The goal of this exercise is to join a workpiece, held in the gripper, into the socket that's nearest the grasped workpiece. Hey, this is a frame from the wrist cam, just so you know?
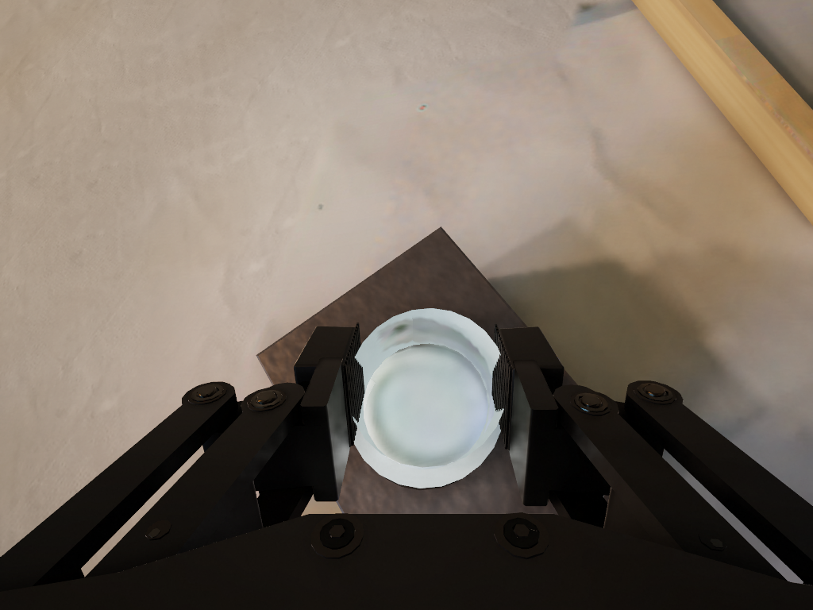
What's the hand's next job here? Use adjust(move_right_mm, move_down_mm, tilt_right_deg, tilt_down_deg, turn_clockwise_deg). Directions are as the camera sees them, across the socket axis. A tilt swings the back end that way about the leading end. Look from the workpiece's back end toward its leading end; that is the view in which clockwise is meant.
adjust(-0.3, 0.1, -8, -1, 0)
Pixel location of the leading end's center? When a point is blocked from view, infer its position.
[424, 414]
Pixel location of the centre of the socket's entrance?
[424, 415]
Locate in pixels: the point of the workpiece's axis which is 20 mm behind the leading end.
[424, 404]
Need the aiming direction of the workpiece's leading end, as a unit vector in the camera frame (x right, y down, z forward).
[0.04, 0.34, 0.94]
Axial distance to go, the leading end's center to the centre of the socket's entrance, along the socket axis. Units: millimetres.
Hard to tell from nearly end-on: probably 0 to 12 mm. A side view would help.
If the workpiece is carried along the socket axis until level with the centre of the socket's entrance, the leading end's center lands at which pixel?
[425, 415]
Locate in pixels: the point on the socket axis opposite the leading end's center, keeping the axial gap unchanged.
[423, 414]
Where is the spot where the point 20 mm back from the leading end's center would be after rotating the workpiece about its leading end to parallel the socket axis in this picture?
[413, 404]
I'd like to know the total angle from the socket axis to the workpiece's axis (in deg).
8
